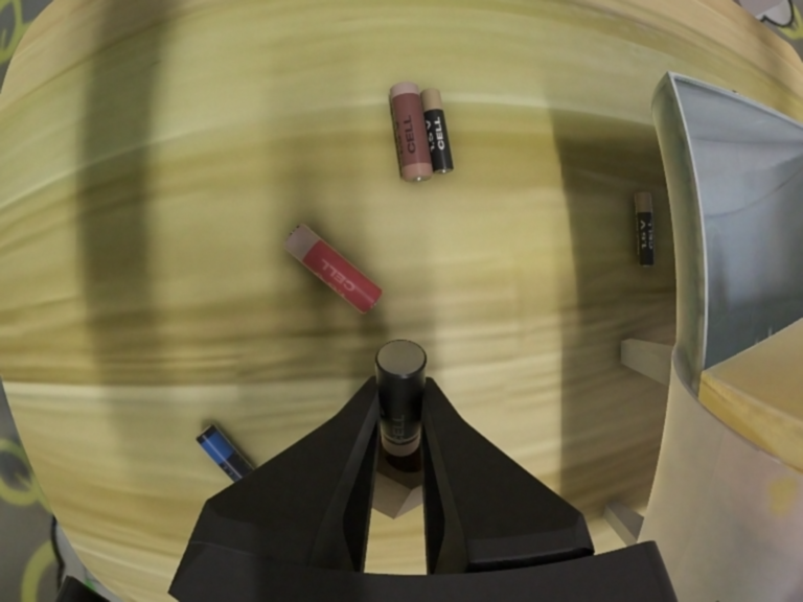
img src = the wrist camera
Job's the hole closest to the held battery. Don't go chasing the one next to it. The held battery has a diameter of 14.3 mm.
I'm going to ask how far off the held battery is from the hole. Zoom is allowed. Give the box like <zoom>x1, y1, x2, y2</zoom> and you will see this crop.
<zoom>280, 310, 450, 480</zoom>
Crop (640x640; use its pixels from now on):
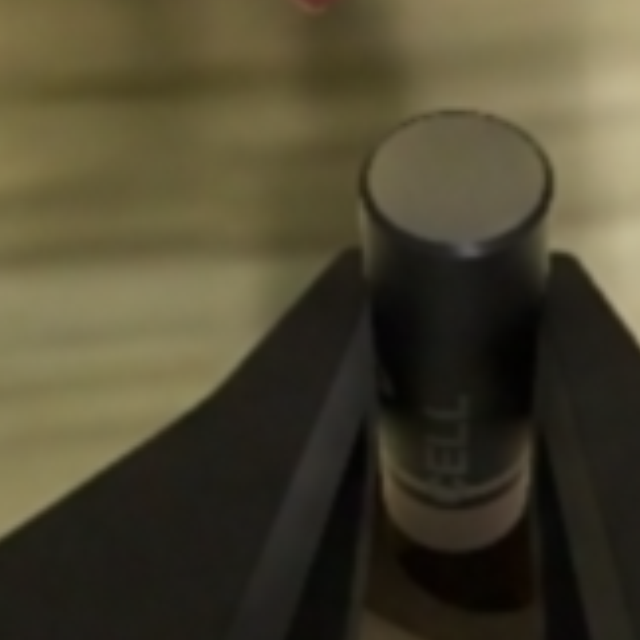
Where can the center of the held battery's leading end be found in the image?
(455,495)
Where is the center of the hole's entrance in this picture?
(482,528)
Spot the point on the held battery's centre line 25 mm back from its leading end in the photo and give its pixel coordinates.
(455,365)
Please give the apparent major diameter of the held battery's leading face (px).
137
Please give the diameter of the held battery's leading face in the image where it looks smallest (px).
117
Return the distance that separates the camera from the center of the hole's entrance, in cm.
14.0 cm
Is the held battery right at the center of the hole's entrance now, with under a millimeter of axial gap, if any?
yes
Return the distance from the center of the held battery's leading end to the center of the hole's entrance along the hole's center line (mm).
0.8
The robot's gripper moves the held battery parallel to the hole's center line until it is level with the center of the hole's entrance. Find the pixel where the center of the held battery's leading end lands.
(453,499)
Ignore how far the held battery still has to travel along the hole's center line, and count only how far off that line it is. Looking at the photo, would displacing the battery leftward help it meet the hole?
No
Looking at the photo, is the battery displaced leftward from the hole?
Yes
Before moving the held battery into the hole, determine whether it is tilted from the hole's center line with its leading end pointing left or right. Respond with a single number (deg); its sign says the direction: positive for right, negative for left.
10
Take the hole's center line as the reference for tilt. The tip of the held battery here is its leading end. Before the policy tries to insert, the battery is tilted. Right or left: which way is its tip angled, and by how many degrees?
Right, 10 degrees
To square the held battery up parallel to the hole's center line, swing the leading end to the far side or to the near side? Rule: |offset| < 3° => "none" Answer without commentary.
near side
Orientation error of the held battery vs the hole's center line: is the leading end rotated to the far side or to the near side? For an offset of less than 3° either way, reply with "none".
far side
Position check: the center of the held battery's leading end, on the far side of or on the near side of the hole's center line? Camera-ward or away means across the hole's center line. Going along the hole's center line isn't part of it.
far side
